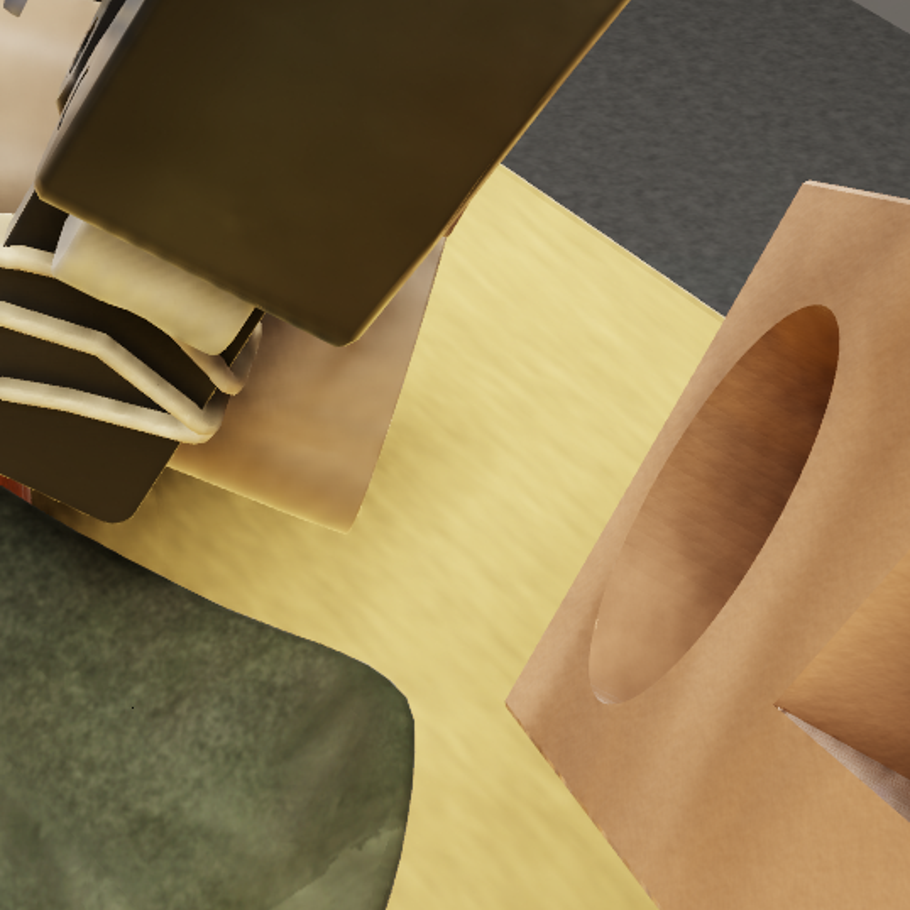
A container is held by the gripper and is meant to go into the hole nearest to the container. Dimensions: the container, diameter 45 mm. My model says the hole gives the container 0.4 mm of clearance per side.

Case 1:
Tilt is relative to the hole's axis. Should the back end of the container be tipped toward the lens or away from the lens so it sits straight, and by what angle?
Toward the lens, 7°
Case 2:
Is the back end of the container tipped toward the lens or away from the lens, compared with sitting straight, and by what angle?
Away from the lens, 7°
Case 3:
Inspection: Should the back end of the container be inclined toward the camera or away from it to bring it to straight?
The back end should be inclined 7° toward the camera.
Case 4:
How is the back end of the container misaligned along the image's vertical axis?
Tilted down
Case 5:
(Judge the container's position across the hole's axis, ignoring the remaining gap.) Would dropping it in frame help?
Yes
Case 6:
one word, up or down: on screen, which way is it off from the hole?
up
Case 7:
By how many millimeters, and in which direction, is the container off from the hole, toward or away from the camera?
1.0 mm toward the camera
